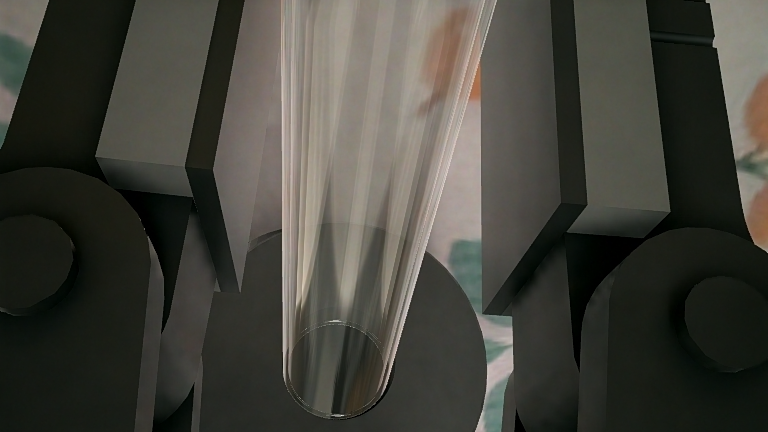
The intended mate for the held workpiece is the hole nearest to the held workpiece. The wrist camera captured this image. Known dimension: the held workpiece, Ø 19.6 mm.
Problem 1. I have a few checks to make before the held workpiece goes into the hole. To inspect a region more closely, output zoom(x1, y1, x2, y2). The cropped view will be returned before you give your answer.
zoom(120, 22, 530, 432)
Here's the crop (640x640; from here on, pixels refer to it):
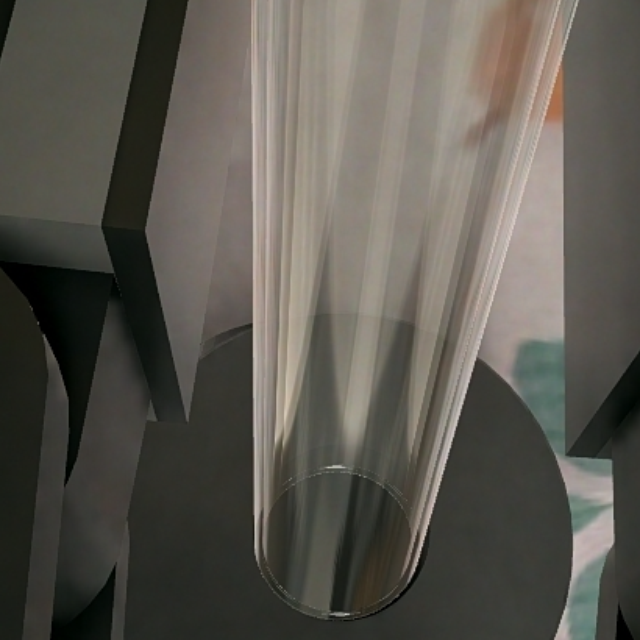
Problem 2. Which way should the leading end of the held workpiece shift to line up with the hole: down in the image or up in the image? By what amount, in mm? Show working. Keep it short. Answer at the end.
Leading end at (337, 540), hole at (342, 530)
Gap along the axis ≈ 4.3 mm
Pushed straight in, it lands at (336, 546)
Its miss has a component of 16.7 px down in the image
Scale that way ≈ 8.21 px/mm
Offset = 16.7 / 8.21 = 2.0 mm
Answer: Up, 2.0 mm
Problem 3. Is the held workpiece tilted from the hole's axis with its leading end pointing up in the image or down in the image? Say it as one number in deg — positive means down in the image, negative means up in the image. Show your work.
Leading end at (337, 540)
50 mm back along its center line: (369, 309)
If it were straight, that would be at (361, 432)
The difference has a component of 128.1 px up in the image
At about 11.53 px/mm, that's 128.1 / 11.53 = 11.1 mm
Its tail end leans asin(11.1 / 50) = 13° that way, so its leading end points down in the image
Answer: +13
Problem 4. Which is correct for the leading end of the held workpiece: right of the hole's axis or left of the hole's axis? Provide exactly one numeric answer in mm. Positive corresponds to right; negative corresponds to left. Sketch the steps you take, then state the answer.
Leading end at (337, 540), hole at (342, 530)
Gap along the axis ≈ 4.3 mm
Pushed straight in, it lands at (336, 546)
Its miss has a component of 5.5 px left
Scale that way ≈ 8.19 px/mm
Offset = 5.5 / 8.19 = 0.7 mm
Answer: -0.7
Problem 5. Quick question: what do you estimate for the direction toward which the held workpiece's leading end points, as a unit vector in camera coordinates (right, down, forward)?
[-0.10, 0.55, 0.83]
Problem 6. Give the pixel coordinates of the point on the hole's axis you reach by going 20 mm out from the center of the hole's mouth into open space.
(349, 496)
